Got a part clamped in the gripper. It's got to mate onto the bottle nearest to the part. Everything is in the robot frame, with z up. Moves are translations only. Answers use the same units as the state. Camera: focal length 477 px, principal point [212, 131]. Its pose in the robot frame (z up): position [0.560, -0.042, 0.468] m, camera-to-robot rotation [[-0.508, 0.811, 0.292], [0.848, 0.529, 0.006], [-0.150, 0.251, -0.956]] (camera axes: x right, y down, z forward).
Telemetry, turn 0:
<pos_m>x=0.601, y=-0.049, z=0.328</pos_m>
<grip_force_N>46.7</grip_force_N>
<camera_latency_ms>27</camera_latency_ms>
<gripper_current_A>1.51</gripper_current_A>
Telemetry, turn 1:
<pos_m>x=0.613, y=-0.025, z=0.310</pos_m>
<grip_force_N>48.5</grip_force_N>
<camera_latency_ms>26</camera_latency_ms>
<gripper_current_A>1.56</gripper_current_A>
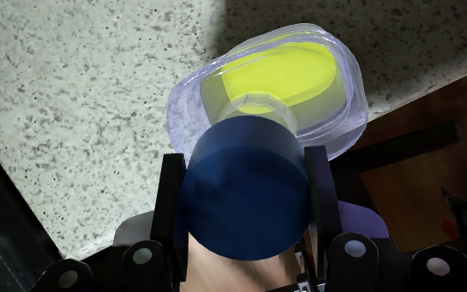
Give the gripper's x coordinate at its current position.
0.613 m
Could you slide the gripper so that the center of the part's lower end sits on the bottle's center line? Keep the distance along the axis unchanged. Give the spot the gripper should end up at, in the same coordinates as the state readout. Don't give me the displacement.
x=0.613, y=-0.025, z=0.310
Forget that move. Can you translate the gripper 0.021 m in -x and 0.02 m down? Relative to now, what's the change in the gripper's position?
x=-0.021, y=0.000, z=-0.020
